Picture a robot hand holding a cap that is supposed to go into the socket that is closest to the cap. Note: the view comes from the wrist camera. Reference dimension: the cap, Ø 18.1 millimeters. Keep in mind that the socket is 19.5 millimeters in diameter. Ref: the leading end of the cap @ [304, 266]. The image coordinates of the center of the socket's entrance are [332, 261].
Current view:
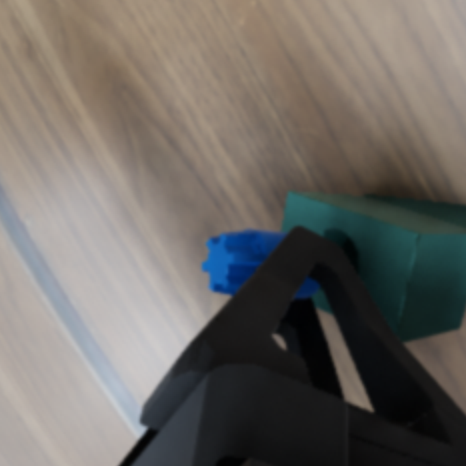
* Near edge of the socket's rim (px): [358, 260]
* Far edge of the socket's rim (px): [308, 262]
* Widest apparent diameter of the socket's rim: 66 px
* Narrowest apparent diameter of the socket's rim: 49 px
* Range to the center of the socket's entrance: 17.5 cm
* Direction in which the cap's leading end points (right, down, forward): [0.79, 0.02, 0.61]
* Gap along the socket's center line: 12.2 mm
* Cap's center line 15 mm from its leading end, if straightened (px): [264, 268]
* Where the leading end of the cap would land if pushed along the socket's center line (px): [333, 264]

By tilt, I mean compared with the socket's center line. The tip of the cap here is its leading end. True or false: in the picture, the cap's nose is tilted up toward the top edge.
False

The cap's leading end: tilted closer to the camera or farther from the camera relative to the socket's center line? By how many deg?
5° closer

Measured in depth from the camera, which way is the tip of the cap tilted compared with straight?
Toward the camera
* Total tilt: 7°
